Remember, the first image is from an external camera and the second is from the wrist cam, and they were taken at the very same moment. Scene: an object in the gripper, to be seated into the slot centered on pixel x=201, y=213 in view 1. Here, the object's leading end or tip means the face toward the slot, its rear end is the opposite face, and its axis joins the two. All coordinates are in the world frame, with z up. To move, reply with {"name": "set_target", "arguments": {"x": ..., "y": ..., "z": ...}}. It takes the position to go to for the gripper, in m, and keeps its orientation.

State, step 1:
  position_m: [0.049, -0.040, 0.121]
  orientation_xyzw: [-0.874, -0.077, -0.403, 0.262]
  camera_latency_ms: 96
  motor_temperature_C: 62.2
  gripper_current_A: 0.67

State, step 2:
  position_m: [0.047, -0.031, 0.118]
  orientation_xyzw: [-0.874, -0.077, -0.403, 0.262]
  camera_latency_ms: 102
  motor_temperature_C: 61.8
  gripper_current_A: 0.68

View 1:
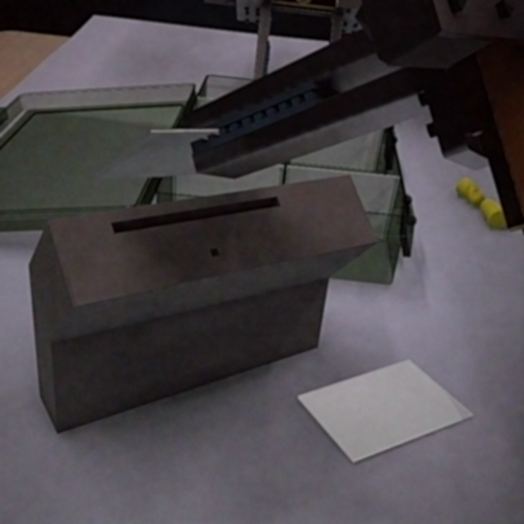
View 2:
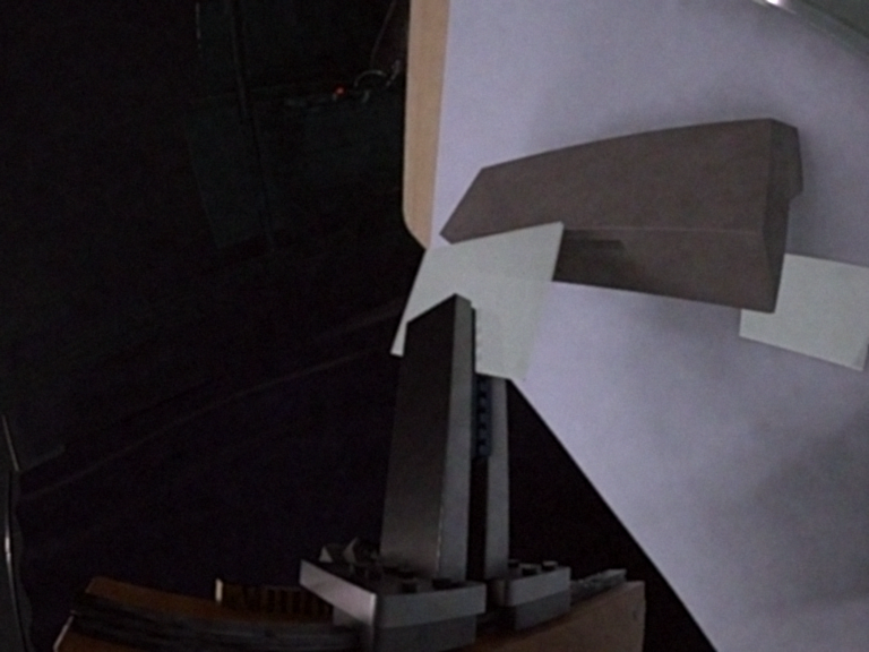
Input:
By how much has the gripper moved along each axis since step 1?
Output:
[-0.002, 0.009, -0.003]
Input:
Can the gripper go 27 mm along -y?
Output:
{"name": "set_target", "arguments": {"x": 0.047, "y": -0.058, "z": 0.118}}
